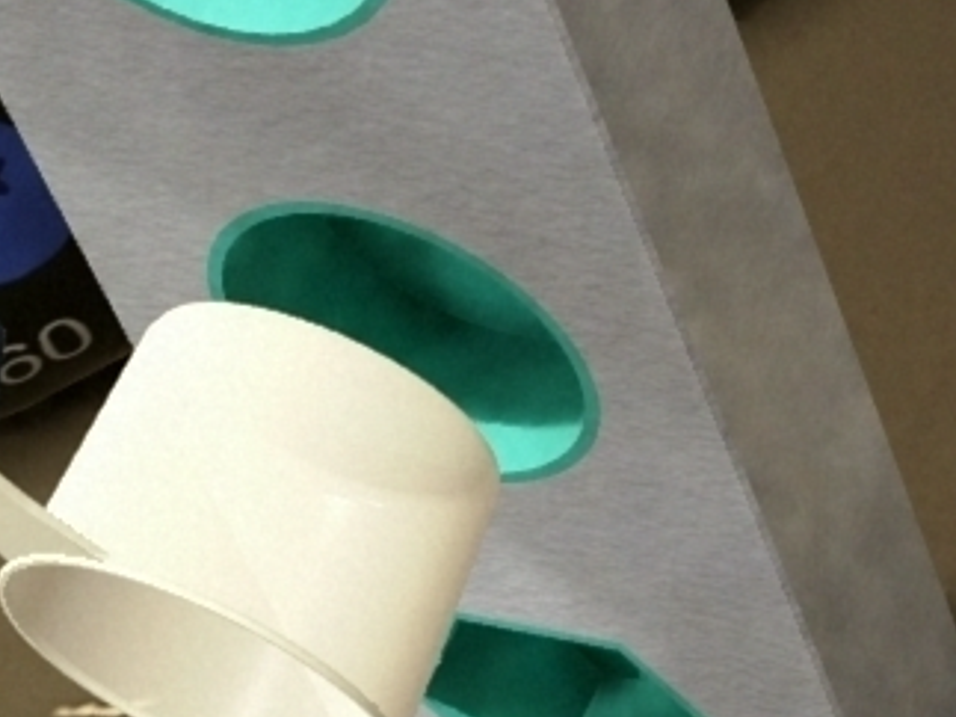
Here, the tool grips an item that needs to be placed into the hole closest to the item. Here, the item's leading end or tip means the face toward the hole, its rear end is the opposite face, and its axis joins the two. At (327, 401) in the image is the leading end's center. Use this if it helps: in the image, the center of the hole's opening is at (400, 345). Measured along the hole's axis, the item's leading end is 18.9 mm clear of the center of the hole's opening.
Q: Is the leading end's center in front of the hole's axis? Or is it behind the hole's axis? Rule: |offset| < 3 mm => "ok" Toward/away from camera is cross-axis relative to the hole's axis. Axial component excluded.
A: In front
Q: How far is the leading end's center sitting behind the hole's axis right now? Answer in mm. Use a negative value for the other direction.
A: -12.8
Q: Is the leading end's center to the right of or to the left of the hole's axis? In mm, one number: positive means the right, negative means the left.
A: -4.3
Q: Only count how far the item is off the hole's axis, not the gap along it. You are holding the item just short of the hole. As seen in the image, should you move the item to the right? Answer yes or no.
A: Yes
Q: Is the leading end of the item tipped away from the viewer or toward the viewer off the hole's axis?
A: Toward
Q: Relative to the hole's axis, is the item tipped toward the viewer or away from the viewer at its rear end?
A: Away
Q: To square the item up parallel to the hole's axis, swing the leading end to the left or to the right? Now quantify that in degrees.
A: Right, 2.8 degrees
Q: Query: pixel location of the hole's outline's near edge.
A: (451, 252)
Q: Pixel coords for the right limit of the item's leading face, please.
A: (500, 485)
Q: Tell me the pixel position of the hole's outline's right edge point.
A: (575, 440)
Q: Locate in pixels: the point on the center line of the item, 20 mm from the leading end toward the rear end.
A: (257, 551)
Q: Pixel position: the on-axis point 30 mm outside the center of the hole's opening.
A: (295, 542)
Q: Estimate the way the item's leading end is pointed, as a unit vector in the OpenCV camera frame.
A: [0.43, -0.82, 0.39]
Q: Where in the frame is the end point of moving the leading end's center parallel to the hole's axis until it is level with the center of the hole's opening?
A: (394, 278)
